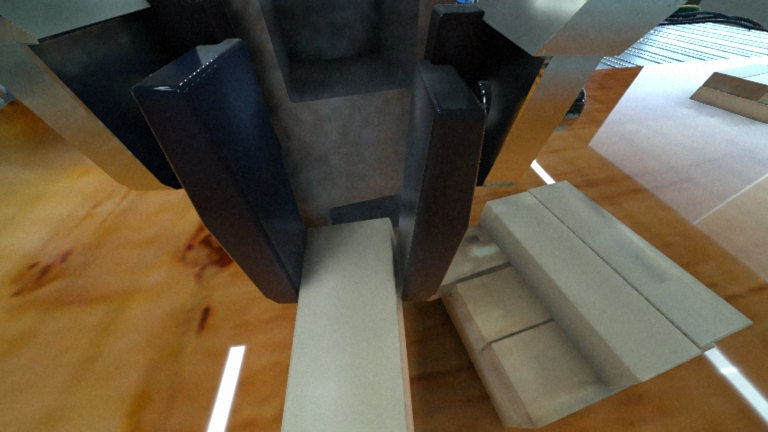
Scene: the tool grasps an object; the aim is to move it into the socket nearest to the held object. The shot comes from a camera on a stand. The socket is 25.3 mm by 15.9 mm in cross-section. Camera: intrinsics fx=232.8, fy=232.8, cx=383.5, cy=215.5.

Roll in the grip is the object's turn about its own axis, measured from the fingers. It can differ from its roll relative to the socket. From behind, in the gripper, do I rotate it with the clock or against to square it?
with
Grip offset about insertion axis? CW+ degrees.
-10°
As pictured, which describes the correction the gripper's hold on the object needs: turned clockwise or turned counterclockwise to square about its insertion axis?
It needs to be turned clockwise.
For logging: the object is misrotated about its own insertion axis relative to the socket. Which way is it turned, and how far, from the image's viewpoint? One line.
counterclockwise 10 degrees
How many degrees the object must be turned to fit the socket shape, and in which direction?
10° clockwise
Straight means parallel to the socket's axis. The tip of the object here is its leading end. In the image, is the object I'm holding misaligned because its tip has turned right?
Yes
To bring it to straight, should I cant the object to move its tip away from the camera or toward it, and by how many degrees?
Tip away from the camera, 9°
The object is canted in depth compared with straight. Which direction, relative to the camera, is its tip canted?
Toward the camera
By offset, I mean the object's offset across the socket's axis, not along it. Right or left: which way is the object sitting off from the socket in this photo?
left
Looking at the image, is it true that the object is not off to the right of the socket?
Yes
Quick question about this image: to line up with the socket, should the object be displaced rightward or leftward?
It should be displaced rightward.
